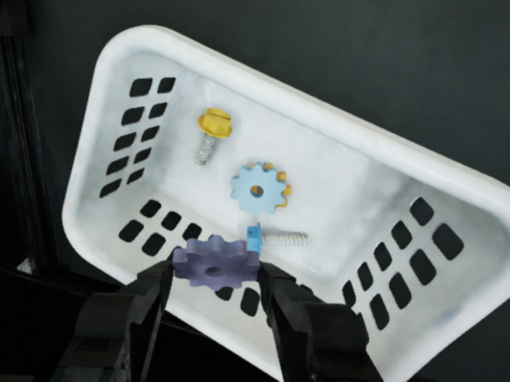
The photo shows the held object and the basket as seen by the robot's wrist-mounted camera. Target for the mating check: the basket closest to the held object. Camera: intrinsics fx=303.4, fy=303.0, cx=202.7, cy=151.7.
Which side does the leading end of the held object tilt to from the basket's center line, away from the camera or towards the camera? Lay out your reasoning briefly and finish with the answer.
If it were straight, the held object would be seen about 41° from end-on
It's seen about 62° from end-on
Its rear end leans 62 - 41 = 21° away from the camera, so its leading end points towards the camera
Final answer: towards

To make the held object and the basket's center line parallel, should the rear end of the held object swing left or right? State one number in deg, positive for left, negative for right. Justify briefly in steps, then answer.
Leading end at [216, 258]
10 mm back along its center line: [215, 273]
If it were straight, that would be at [211, 268]
The difference has a component of 6.0 px right
At about 1.69 px/mm, that's 6.0 / 1.69 = 3.6 mm
Its rear end leans asin(3.6 / 10) = 21° that way, so its leading end points left
Final answer: 21

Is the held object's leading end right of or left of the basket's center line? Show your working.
Leading end at [216, 258], basket at [244, 231]
Gap along the axis ≈ 29.8 mm
Pushed straight in, it lands at [227, 232]
Its miss has a component of 14.8 px left
Scale that way ≈ 1.44 px/mm
Offset = 14.8 / 1.44 = 10.3 mm
Final answer: left

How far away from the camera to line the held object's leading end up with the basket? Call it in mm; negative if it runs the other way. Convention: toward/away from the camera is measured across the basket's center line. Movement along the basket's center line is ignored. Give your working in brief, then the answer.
Leading end at [216, 258], basket at [244, 231]
Gap along the axis ≈ 29.8 mm
Pushed straight in, it lands at [227, 232]
Its miss has a component of 7.9 px away from the camera
Scale that way ≈ 1.18 px/mm
Offset = 7.9 / 1.18 = 6.7 mm
Final answer: -6.7
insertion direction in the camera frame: [0.32, -0.31, 0.90]
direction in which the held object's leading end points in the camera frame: [0.05, -0.68, 0.73]
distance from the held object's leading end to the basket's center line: 12.3 mm
